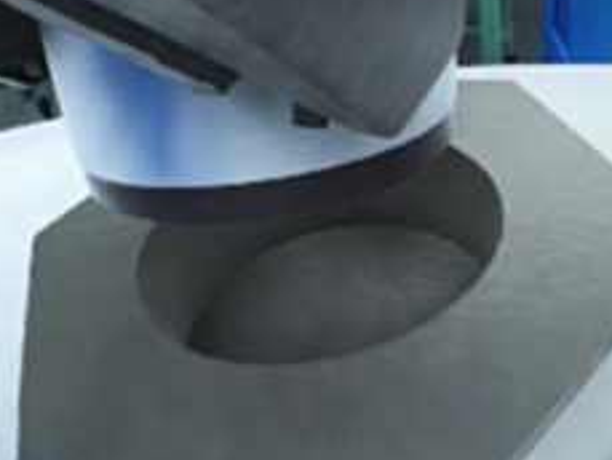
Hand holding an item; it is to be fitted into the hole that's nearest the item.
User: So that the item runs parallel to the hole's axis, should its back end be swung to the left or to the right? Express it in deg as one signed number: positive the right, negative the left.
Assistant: -7

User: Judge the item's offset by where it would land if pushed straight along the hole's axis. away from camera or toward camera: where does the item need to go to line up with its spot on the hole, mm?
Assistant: toward camera, 1.1 mm

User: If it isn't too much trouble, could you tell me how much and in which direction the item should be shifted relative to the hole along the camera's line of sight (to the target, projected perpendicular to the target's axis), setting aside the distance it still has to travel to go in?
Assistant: 1.1 mm toward the camera

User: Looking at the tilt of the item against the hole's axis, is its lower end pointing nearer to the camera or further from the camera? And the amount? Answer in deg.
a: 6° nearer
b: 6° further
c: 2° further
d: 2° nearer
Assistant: a
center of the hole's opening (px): (313, 223)
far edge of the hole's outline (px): (287, 138)
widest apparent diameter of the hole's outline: 376 px
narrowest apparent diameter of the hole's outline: 223 px
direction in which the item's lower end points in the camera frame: [0.11, 0.74, 0.67]
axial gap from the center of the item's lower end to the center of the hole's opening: 10.8 mm
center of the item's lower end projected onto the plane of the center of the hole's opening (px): (292, 222)
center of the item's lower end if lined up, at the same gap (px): (288, 132)
